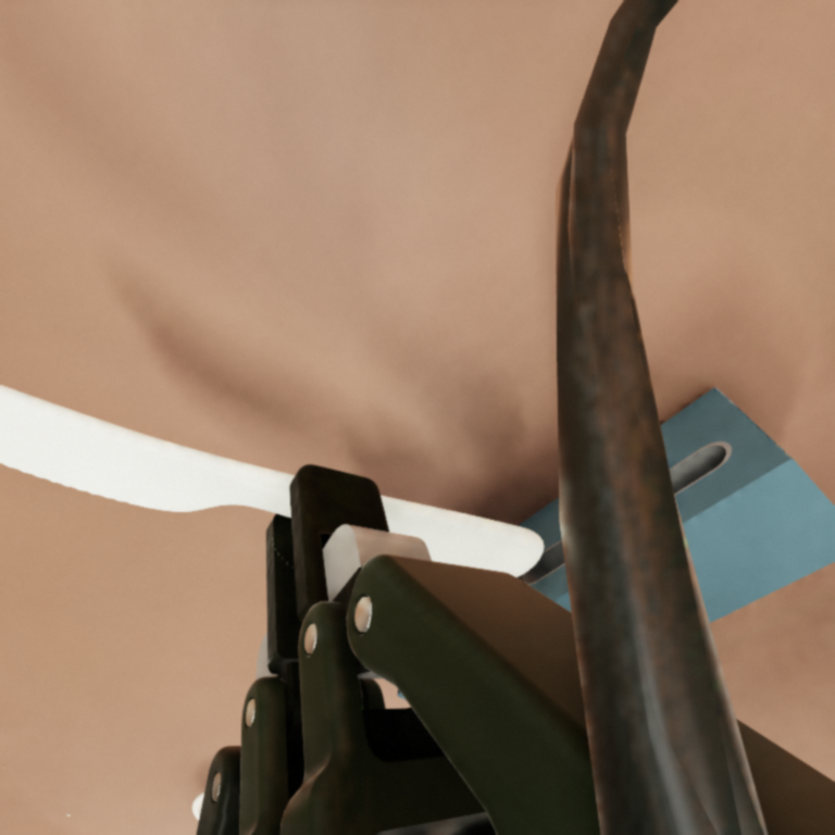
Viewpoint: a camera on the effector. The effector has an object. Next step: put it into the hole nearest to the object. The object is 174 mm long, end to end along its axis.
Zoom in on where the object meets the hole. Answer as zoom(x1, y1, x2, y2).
zoom(360, 390, 650, 680)
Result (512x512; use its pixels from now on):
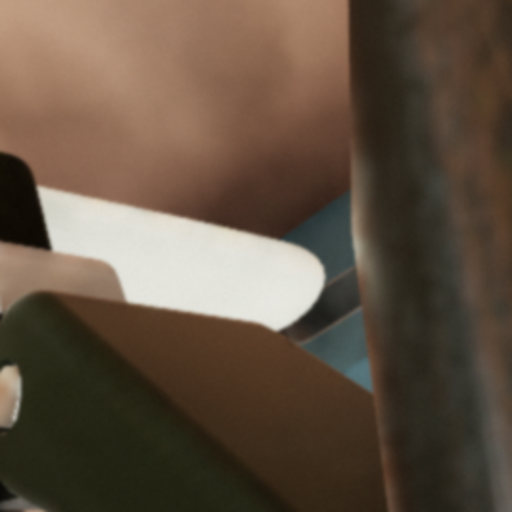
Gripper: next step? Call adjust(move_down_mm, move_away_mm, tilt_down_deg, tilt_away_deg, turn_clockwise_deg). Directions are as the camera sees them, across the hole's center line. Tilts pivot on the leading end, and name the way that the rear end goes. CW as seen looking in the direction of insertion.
adjust(-4.5, 3.2, -16, 8, 0)
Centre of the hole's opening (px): x=337, y=299
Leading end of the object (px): x=304, y=304
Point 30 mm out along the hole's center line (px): x=228, y=216
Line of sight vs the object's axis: 46 deg
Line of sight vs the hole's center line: 50 deg
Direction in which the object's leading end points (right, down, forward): [0.83, 0.33, 0.45]
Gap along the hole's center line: 0.82 cm
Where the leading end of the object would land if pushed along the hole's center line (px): x=333, y=326
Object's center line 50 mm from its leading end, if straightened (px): x=103, y=153
